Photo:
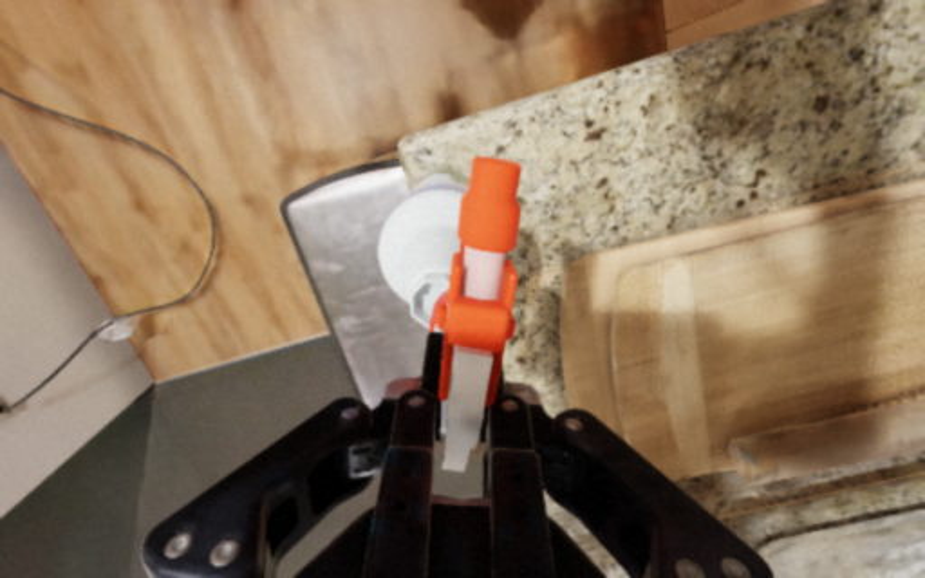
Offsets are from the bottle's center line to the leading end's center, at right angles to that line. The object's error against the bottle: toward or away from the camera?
Away
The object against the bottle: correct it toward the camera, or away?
toward the camera
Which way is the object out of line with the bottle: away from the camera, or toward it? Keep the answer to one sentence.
It is out of line away from the camera.
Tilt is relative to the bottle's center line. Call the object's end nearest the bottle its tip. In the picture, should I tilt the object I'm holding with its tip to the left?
Yes
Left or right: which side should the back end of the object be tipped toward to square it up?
Right
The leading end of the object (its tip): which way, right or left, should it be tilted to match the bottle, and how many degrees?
Left, 2°
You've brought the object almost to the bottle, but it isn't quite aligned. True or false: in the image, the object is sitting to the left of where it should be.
False
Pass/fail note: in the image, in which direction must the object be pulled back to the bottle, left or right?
Left
